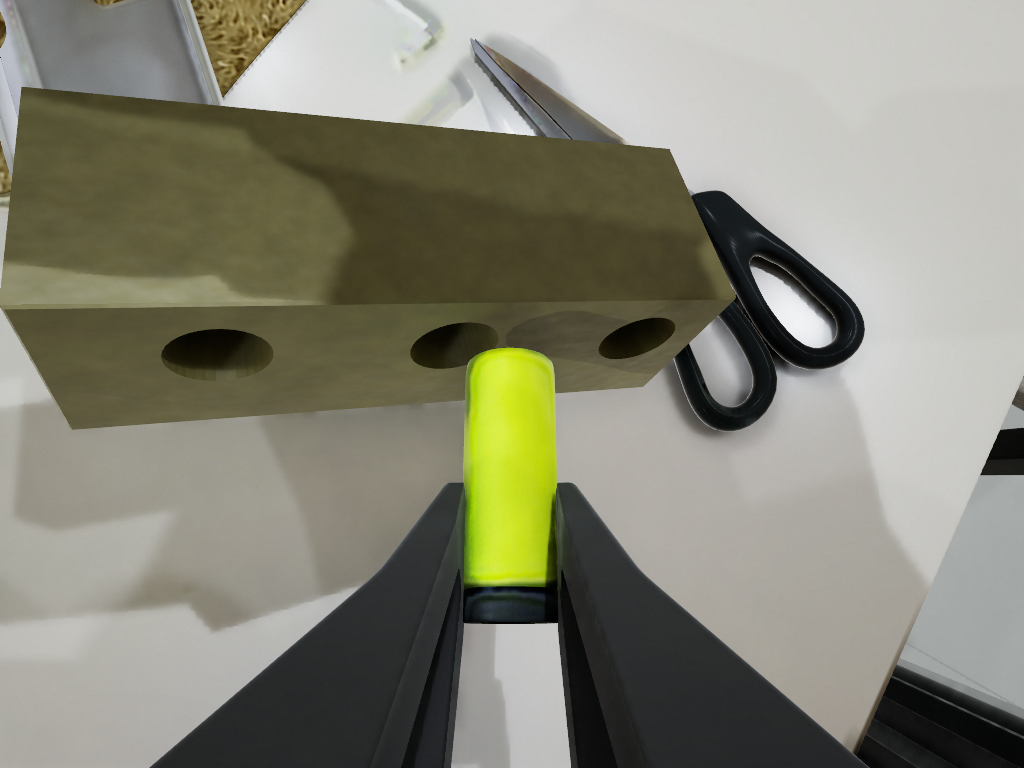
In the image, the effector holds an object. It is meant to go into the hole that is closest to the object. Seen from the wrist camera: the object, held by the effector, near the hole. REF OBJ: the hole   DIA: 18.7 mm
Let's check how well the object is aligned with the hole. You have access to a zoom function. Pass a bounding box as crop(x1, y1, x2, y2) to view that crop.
crop(250, 160, 830, 740)
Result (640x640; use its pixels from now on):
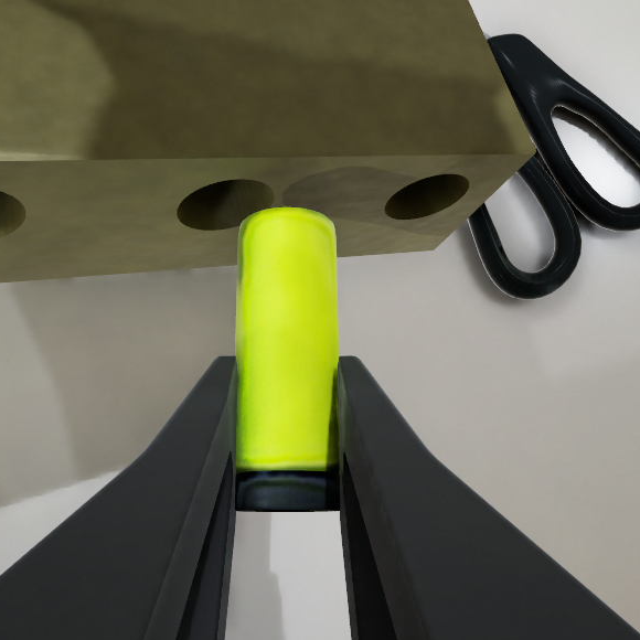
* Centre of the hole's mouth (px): (226, 206)
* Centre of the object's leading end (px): (287, 224)
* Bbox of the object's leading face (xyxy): [239, 204, 334, 241]
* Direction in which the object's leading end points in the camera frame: [0.00, -0.93, 0.36]
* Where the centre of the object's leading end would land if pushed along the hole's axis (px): (276, 183)
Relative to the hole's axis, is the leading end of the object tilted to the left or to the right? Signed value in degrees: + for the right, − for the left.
13.7
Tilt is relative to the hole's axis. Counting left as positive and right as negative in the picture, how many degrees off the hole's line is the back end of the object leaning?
13.7°
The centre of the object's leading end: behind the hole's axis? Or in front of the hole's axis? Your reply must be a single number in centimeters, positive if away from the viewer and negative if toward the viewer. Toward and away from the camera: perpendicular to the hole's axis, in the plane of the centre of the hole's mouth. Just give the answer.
-0.40
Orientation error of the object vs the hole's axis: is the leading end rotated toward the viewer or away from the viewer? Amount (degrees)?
Toward, 2.8°
